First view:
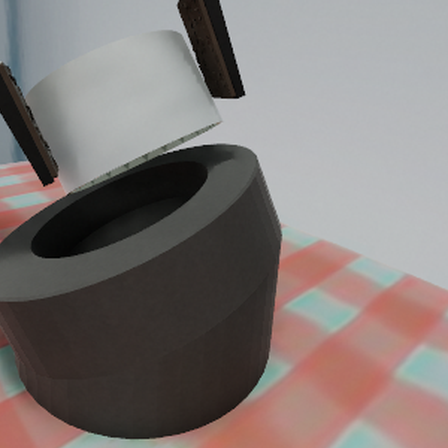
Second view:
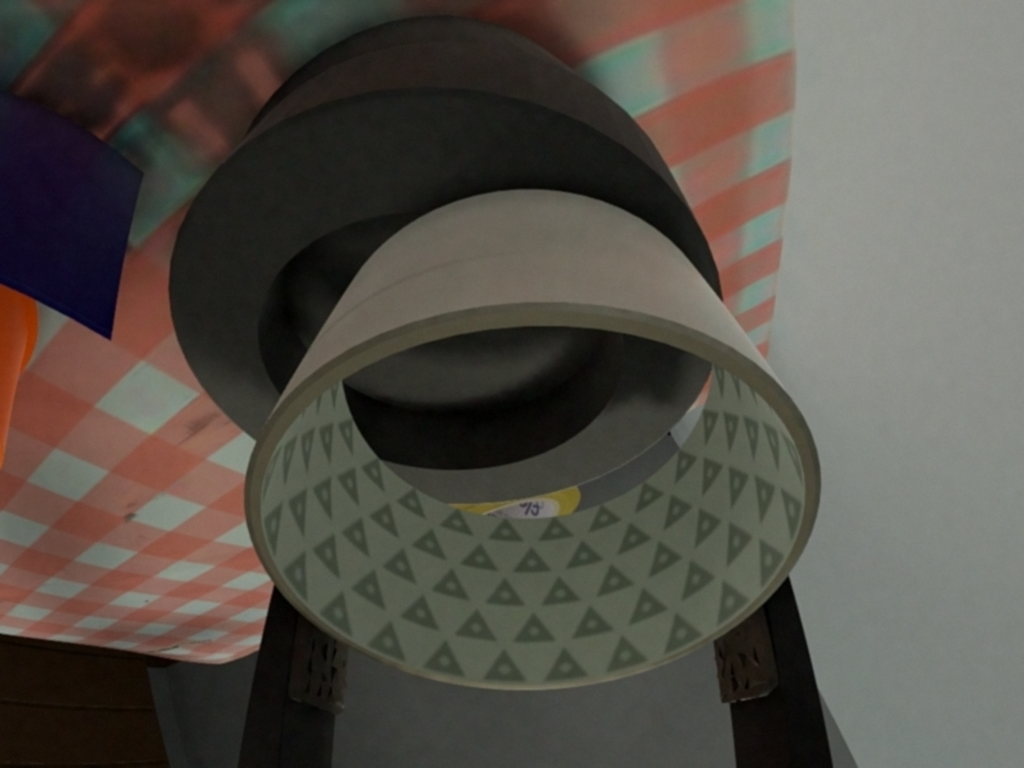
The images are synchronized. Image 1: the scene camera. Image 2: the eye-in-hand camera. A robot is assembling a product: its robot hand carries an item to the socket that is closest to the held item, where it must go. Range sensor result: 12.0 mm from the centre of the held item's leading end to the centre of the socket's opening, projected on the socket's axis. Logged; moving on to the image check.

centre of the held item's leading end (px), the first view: x=147, y=157
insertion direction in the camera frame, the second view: [-0.01, -0.76, 0.65]

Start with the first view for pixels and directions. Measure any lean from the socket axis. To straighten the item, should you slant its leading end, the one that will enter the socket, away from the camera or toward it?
away

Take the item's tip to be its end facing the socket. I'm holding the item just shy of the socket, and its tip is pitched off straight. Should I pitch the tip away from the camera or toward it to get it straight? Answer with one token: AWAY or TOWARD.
AWAY
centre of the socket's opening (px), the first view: x=121, y=202

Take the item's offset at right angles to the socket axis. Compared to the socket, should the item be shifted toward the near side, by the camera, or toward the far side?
Toward the near side, 9.6 mm.

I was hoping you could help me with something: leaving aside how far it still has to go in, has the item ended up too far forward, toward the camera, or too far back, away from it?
back
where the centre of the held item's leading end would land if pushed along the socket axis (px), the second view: x=526, y=347
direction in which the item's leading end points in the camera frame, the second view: [0.00, -0.56, 0.83]
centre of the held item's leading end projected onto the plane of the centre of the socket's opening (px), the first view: x=156, y=180
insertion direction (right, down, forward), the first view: [0.35, 0.90, 0.25]
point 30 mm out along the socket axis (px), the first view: x=94, y=142
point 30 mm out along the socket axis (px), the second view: x=426, y=489

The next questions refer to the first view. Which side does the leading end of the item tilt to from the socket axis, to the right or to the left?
right

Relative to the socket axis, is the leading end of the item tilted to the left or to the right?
right
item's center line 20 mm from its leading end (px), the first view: x=129, y=120
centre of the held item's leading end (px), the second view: x=528, y=391
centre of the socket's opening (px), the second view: x=437, y=373

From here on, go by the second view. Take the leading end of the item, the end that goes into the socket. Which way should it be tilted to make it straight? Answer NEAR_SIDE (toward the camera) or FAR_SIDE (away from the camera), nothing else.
NEAR_SIDE
